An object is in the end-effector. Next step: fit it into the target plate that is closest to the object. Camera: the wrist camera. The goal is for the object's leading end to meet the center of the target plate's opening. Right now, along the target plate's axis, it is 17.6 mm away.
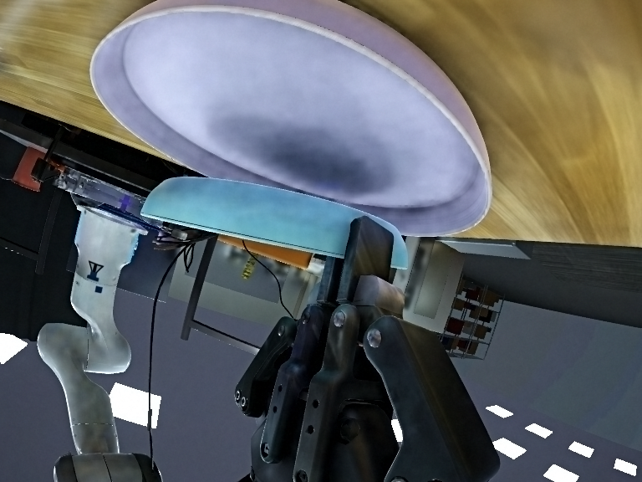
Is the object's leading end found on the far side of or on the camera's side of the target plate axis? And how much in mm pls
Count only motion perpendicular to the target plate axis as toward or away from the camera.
Hard to tell from this view: probably between 21.0 mm to the far side and 31.0 mm to the far side. I'd look again from closer, or from another side.

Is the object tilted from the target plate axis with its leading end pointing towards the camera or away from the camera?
towards

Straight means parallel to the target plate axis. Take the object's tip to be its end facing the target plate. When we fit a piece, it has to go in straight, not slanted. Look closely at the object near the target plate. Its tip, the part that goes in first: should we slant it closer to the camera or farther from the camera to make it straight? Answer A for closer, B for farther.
B

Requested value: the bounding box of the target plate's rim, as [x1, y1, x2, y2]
[94, 15, 487, 235]

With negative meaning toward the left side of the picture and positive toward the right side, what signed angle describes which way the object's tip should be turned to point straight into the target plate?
+7.8°

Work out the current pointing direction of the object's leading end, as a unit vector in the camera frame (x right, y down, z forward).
[0.20, -0.98, 0.03]

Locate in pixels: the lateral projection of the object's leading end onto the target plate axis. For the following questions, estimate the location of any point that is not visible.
[264, 196]

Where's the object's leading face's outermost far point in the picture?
[274, 217]

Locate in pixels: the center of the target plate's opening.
[274, 170]

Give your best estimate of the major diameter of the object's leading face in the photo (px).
241

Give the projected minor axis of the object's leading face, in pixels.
31

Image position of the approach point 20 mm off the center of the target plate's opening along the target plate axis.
[263, 199]

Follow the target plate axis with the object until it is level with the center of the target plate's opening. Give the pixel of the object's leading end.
[288, 186]

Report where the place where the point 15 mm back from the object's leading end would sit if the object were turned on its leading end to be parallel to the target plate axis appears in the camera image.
[273, 229]

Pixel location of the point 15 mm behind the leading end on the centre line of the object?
[276, 230]

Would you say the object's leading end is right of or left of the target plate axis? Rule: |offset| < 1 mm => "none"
right

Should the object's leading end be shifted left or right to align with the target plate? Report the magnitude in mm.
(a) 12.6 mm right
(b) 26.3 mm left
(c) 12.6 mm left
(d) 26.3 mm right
c
